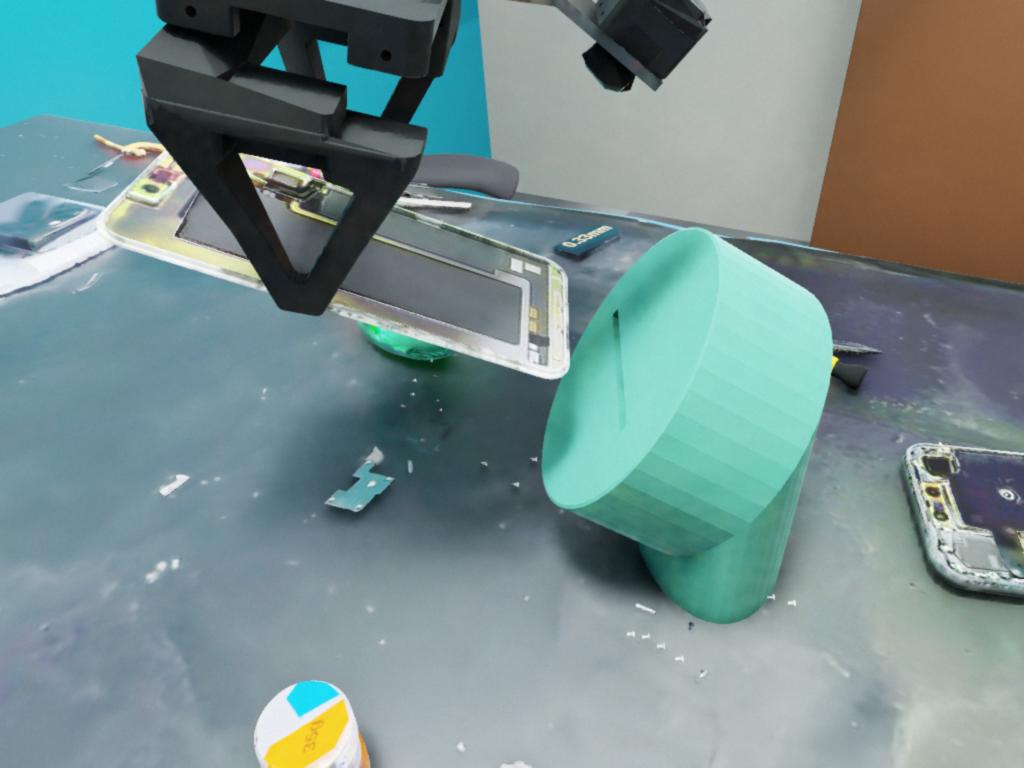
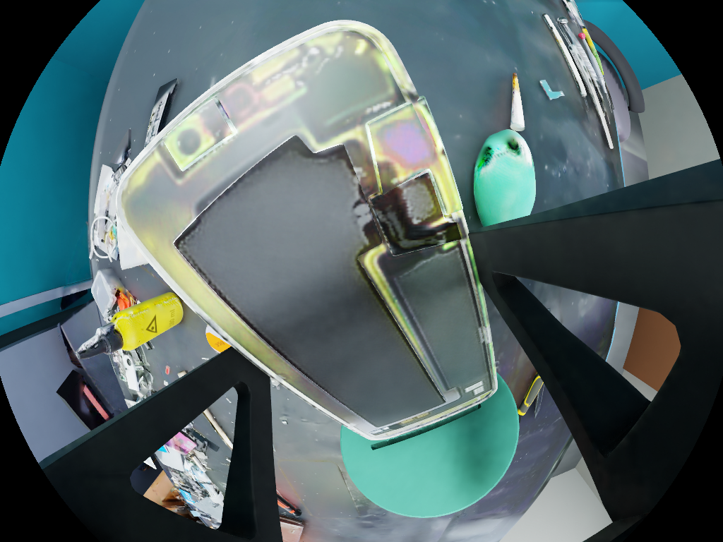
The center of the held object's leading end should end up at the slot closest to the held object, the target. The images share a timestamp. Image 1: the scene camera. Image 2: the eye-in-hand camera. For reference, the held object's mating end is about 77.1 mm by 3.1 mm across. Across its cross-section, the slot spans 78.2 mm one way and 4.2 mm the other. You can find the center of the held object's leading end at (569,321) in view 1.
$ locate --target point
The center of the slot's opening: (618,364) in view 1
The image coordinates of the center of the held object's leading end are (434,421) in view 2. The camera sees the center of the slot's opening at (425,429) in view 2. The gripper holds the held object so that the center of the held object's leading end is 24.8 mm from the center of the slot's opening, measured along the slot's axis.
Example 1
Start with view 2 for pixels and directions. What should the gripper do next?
Tilt the held object's back end 4° right and 7° down in the image, pivoting on its leading end. Twist it 2° counterclockwise, as seen from its back end. Move the held object 9.0 mm left. Then push it straight in.
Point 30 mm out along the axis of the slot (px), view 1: (554,331)
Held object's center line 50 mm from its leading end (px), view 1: (450,280)
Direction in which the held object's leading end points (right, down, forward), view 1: [0.93, 0.30, 0.20]
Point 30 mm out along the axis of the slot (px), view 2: (417,421)
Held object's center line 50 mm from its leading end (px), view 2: (408,387)
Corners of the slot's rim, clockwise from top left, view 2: (369,445), (479,402), (481,407), (371,450)
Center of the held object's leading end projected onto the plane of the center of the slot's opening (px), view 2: (439,427)
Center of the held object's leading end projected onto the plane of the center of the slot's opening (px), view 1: (621,348)
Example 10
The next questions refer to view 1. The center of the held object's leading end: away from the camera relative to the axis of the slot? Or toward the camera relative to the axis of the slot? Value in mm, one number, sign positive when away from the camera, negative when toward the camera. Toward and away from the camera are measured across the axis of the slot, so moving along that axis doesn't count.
6.4
